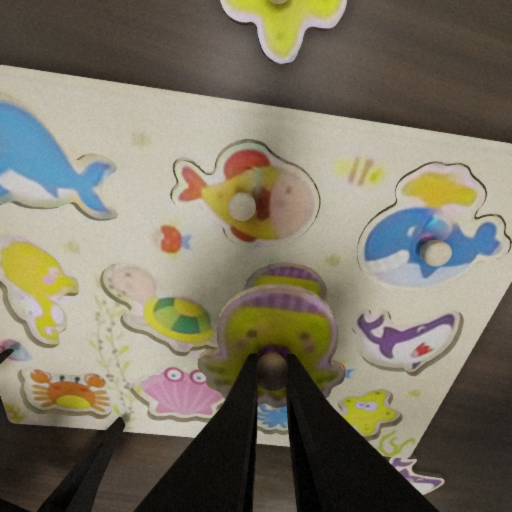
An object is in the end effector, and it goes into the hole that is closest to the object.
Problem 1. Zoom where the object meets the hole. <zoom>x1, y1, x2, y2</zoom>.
<zoom>120, 170, 420, 470</zoom>
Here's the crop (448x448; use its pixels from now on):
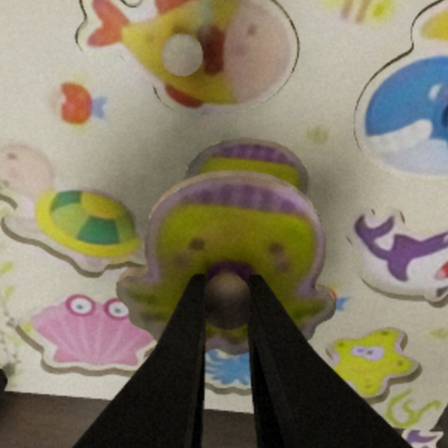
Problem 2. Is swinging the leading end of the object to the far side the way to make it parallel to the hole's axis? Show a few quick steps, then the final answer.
Leading end at (228, 271)
10 mm back along its center line: (230, 298)
If it were straight, that would be at (231, 300)
The difference has a component of 2.3 px to the near side
At about 3.01 px/mm, that's 2.3 / 3.01 = 0.8 mm
Its back end leans asin(0.8 / 10) = 5° that way, so its leading end points to the far side
Answer: No
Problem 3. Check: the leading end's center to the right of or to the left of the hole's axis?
Left
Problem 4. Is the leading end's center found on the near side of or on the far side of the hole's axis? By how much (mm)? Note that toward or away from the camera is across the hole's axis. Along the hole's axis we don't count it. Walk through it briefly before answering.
Leading end at (228, 271), hole at (243, 210)
Gap along the axis ≈ 47.4 mm
Pushed straight in, it lands at (221, 180)
Its miss has a component of 32.0 px to the near side
Scale that way ≈ 2.21 px/mm
Offset = 32.0 / 2.21 = 14.5 mm
Answer: 14.5 mm to the near side
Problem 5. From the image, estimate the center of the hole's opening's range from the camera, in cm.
16.5 cm
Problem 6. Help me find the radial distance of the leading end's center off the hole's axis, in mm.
16.0
